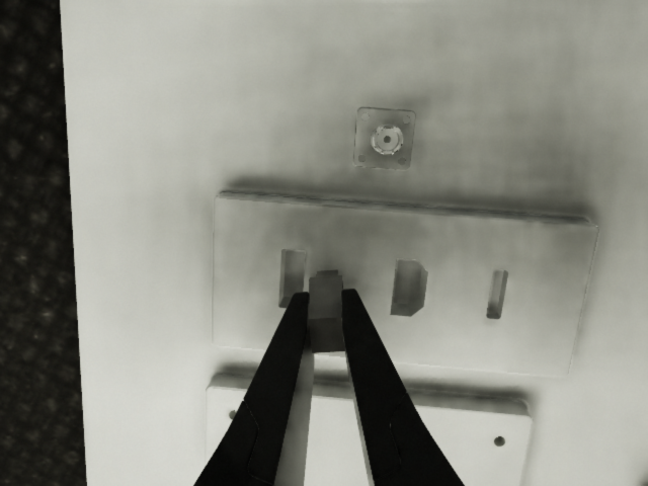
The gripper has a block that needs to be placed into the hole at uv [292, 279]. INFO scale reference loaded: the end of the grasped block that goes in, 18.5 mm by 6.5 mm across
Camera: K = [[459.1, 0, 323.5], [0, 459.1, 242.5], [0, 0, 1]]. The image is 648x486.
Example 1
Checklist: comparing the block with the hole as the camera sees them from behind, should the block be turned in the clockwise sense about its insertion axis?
Yes

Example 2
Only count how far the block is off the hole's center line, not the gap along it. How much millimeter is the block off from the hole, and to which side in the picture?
13.0 mm to the right

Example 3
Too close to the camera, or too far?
Too far.

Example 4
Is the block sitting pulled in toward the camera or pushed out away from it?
Pushed out away from the camera, 2.3 mm.
